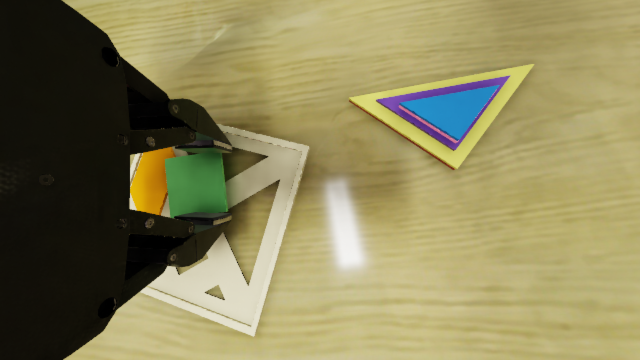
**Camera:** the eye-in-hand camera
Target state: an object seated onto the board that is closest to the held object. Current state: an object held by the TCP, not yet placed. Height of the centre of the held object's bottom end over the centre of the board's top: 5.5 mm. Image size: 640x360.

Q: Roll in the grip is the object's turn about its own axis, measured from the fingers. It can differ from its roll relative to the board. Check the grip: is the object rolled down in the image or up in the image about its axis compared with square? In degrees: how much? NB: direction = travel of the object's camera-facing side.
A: up, 8°
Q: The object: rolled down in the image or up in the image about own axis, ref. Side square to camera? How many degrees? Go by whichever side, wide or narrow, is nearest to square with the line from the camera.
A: up, 7°
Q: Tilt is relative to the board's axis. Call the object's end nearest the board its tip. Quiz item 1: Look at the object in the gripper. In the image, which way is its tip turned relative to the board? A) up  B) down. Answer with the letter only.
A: A
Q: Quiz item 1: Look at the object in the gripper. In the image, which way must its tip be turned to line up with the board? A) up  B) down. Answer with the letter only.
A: B
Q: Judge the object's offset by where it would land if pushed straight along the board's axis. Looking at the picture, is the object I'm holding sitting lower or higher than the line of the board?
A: higher
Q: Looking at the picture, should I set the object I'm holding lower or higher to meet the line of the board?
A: lower
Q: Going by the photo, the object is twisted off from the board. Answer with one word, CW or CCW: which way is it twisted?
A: CCW
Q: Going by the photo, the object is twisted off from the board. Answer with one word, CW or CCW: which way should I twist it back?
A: CW
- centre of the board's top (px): [199, 211]
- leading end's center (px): [196, 184]
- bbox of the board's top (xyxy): [100, 115, 302, 326]
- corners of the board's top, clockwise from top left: [155, 115], [302, 151], [252, 326], [100, 267]
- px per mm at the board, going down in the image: 1.4
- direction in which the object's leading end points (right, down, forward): [0.12, 0.02, 0.99]
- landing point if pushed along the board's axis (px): [201, 185]
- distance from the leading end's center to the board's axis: 18.7 mm
